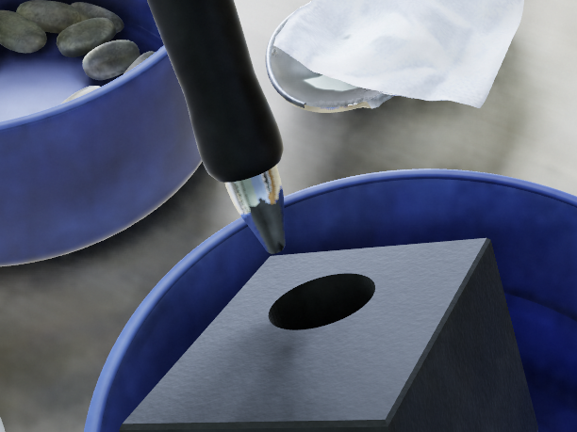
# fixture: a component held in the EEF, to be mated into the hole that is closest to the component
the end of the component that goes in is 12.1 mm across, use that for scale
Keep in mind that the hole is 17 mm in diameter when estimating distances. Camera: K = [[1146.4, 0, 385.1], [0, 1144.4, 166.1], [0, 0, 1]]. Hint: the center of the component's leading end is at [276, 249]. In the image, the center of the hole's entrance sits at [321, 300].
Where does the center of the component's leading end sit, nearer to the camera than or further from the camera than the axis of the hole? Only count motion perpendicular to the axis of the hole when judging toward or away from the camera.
Further
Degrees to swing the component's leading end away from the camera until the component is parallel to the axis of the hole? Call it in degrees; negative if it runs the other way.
-0.8
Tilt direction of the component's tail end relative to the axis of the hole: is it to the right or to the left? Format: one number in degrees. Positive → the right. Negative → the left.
-0.8
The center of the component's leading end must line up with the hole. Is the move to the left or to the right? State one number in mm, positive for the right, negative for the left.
4.2
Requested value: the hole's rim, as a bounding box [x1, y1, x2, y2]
[268, 273, 375, 329]
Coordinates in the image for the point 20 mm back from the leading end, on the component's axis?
[235, 129]
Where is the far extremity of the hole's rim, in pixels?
[314, 279]
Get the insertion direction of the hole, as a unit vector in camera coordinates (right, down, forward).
[0.25, 0.91, 0.34]
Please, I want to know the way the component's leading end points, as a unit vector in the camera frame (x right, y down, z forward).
[0.27, 0.90, 0.35]
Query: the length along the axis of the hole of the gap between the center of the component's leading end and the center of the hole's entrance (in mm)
9.8 mm
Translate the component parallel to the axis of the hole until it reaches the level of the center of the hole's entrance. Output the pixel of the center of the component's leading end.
[294, 305]
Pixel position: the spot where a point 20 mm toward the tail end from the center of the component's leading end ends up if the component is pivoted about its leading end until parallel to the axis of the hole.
[237, 128]
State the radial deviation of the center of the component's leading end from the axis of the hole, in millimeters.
4.4 mm
